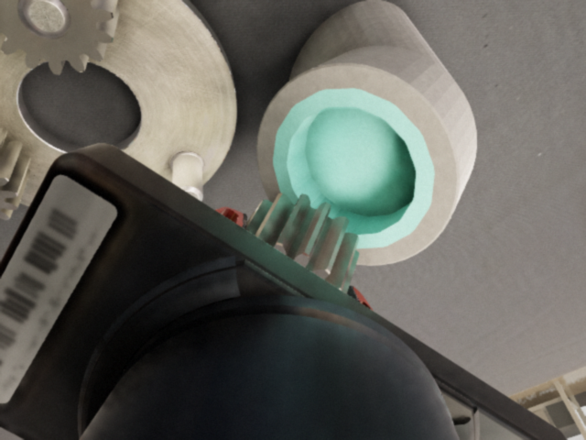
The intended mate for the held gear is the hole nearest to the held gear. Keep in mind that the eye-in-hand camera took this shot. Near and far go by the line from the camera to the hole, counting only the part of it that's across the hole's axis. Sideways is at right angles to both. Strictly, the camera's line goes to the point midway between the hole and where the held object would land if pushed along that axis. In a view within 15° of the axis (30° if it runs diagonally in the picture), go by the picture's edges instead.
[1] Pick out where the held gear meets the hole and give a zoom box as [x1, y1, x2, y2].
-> [230, 0, 570, 340]
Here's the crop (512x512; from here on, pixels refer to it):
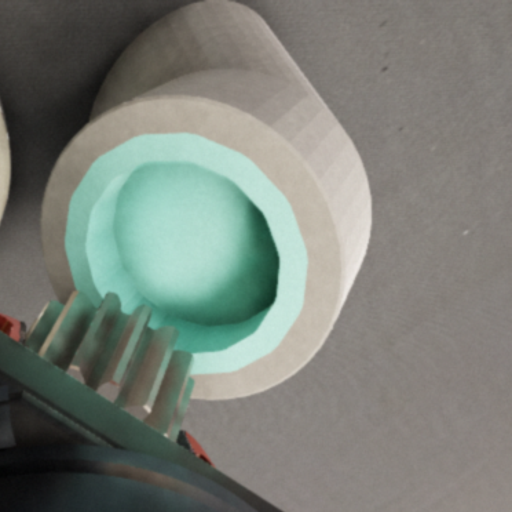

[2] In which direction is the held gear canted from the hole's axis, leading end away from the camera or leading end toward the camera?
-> Toward

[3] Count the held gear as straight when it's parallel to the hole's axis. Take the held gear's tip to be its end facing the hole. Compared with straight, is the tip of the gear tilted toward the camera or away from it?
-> The tip is tilted 5° toward the camera.

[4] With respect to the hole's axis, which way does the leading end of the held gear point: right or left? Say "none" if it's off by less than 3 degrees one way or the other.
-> Left

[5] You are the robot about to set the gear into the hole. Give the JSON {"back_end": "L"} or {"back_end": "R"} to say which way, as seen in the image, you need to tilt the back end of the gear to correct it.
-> {"back_end": "L"}

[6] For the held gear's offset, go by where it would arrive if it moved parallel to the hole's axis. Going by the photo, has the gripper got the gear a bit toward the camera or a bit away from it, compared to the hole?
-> A bit away from the camera, 27 mm.

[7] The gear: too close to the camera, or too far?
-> Too far
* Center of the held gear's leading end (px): (112, 357)
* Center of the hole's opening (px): (176, 262)
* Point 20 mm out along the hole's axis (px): (141, 298)
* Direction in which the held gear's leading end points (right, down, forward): [0.32, -0.65, 0.69]
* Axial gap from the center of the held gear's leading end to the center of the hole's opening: 10 mm
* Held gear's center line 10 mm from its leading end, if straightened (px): (93, 377)
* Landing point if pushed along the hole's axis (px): (128, 339)
